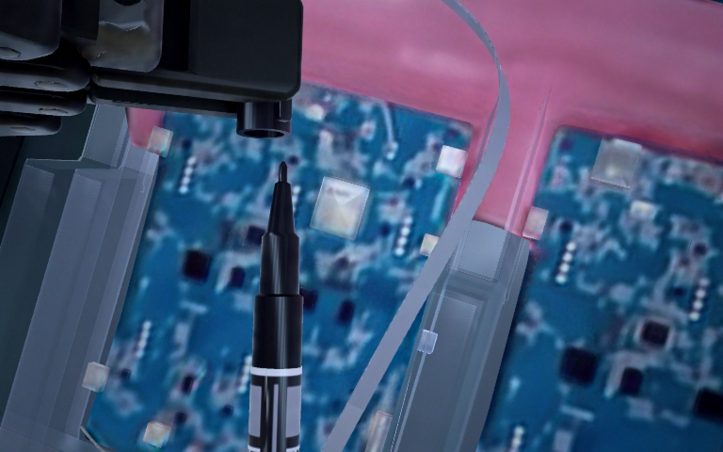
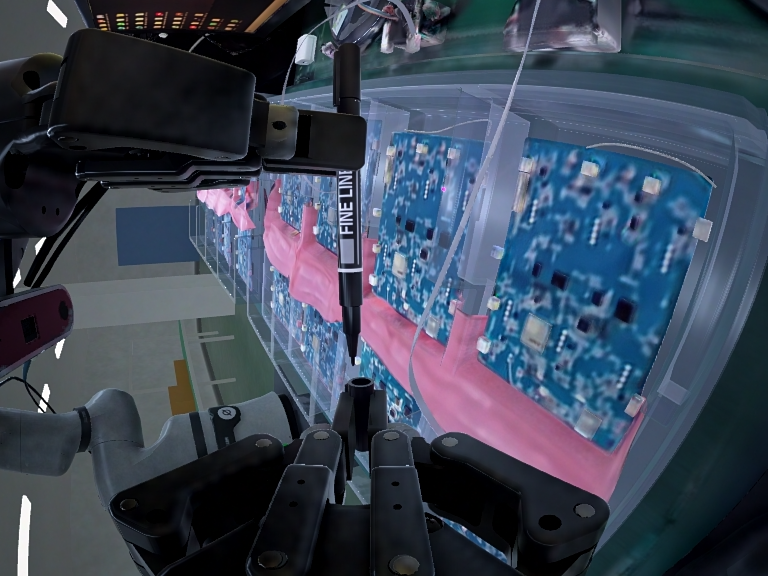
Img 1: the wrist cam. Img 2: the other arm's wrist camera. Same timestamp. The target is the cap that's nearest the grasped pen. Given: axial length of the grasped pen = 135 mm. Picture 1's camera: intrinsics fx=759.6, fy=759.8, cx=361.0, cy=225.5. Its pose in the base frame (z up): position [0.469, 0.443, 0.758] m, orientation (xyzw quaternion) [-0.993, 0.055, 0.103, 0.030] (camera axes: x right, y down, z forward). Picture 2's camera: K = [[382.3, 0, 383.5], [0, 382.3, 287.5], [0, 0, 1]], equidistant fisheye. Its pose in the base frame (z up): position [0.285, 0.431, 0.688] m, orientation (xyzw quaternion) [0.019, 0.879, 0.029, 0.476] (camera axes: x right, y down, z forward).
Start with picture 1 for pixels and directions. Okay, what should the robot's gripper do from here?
Move the grasped pen 4.1 mm to the left and 2.4 mm further from the camera. Then guide it straight in.
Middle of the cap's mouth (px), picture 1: (263, 133)
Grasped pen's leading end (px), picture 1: (283, 161)
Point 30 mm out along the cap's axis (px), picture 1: (257, 283)
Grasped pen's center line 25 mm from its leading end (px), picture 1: (279, 288)
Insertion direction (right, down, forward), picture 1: [0.03, -1.00, 0.08]
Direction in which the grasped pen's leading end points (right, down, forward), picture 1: [0.03, -1.00, 0.07]
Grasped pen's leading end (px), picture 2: (353, 366)
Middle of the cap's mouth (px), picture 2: (361, 382)
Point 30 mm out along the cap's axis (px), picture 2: (358, 311)
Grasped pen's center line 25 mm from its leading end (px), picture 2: (351, 307)
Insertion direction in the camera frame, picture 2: [0.02, 0.99, 0.16]
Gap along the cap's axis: 5.9 mm
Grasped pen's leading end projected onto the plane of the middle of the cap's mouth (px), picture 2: (353, 378)
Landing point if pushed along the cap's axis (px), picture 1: (284, 132)
